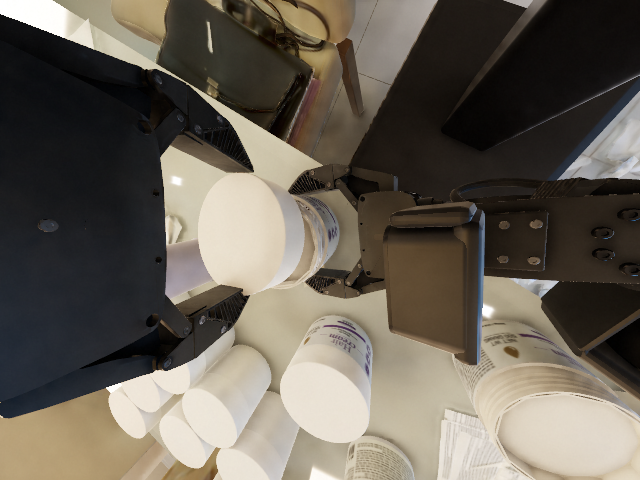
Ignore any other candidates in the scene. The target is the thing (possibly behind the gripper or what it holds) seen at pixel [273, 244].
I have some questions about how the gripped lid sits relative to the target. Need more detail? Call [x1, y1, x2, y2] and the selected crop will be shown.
[160, 130, 350, 320]
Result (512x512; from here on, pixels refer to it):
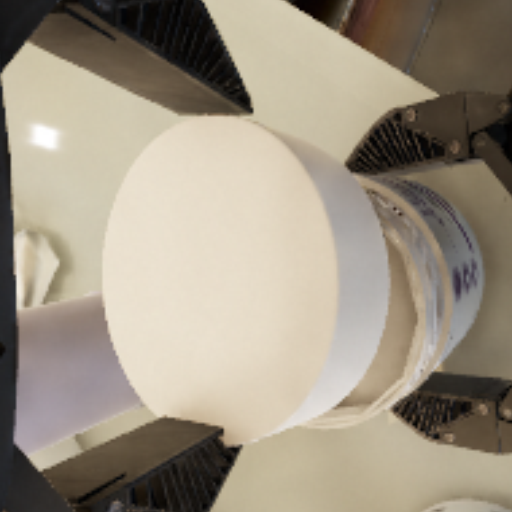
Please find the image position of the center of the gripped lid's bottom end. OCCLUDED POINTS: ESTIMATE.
(265, 281)
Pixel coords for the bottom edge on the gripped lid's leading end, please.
(297, 422)
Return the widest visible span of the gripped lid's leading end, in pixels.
289 px
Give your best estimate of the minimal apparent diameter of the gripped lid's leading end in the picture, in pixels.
220 px
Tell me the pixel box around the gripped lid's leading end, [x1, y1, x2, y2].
[169, 134, 389, 423]
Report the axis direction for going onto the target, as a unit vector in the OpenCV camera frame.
[0.30, -0.19, 0.94]
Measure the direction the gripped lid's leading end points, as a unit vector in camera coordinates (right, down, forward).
[0.43, -0.04, 0.90]
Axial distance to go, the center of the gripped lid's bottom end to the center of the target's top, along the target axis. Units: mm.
10.1 mm
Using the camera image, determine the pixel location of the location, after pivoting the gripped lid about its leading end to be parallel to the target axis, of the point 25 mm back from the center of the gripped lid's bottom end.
(216, 294)
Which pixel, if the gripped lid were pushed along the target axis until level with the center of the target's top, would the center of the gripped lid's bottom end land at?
(282, 276)
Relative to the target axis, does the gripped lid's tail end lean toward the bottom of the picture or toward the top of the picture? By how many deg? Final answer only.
up, 10°
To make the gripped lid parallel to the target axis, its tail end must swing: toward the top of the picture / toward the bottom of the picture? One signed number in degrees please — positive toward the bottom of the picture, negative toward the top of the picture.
10
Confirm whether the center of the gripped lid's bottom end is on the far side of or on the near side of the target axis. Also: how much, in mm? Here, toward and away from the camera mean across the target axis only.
far side, 4.6 mm
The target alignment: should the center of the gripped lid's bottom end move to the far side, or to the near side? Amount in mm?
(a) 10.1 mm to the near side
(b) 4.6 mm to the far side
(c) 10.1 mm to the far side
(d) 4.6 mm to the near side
d
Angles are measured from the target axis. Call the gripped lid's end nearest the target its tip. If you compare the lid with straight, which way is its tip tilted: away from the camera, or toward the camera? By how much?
Toward the camera, 6 degrees
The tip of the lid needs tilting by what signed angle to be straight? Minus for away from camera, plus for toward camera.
-6°
